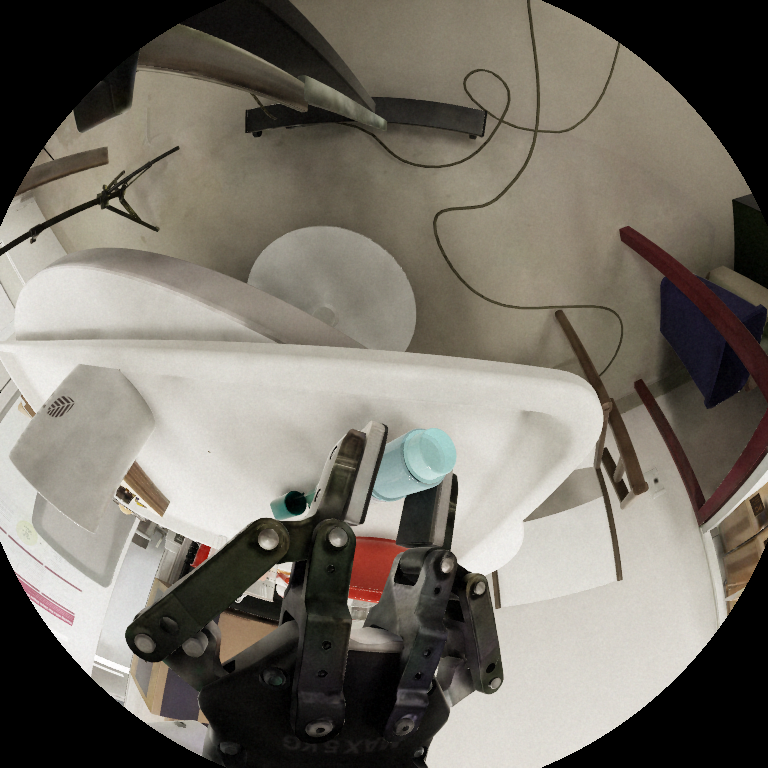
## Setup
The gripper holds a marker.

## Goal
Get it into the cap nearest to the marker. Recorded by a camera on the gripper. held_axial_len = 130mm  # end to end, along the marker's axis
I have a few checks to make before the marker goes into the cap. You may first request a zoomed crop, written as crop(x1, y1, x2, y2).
crop(260, 440, 360, 540)
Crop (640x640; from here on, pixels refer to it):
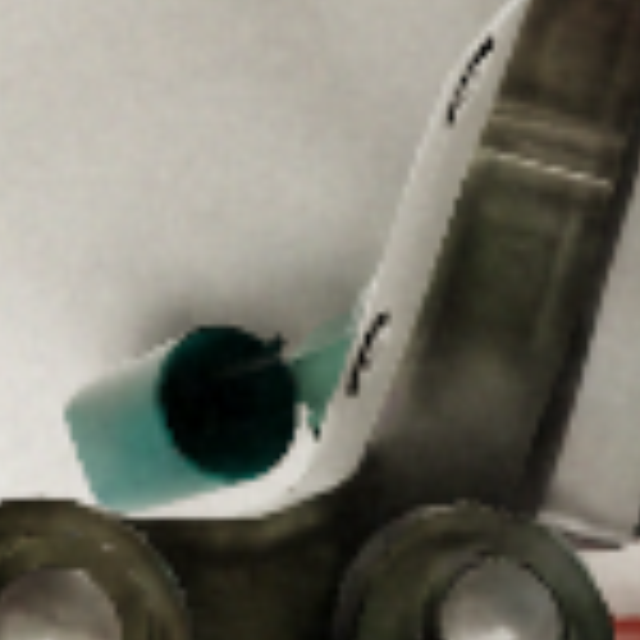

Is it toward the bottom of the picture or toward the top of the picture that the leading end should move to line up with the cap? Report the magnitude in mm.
Up, 3.3 mm

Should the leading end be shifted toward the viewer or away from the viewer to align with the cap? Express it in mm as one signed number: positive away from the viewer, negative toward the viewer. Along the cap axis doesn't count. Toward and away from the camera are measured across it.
-9.3

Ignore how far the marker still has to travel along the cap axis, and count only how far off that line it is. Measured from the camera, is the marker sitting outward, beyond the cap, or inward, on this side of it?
Outward

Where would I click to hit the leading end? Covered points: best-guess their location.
(350, 389)

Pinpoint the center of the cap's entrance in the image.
(229, 403)

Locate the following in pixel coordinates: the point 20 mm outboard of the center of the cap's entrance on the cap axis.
(316, 369)

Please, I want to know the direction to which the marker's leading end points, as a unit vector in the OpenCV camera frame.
[-0.50, 0.46, 0.73]

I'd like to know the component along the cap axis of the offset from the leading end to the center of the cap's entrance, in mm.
9.9 mm

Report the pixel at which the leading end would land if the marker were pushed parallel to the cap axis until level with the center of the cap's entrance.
(307, 405)
